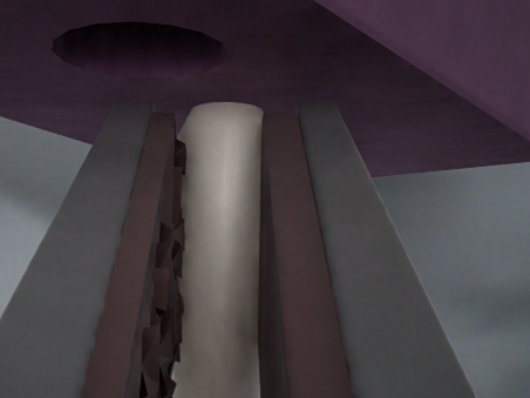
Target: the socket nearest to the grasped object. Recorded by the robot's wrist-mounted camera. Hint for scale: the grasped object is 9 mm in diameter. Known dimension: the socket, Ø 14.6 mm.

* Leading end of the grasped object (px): [227, 105]
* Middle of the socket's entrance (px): [139, 52]
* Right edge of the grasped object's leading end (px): [268, 107]
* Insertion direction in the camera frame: [0.03, -1.00, 0.05]
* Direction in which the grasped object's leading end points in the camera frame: [0.03, -1.00, 0.03]
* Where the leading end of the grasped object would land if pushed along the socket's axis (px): [227, 90]
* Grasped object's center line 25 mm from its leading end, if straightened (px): [219, 371]
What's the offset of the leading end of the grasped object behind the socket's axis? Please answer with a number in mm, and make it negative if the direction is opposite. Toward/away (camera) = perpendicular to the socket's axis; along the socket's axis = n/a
10.7
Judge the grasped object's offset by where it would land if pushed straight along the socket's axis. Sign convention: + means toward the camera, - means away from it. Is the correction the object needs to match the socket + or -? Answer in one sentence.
The correction is +.
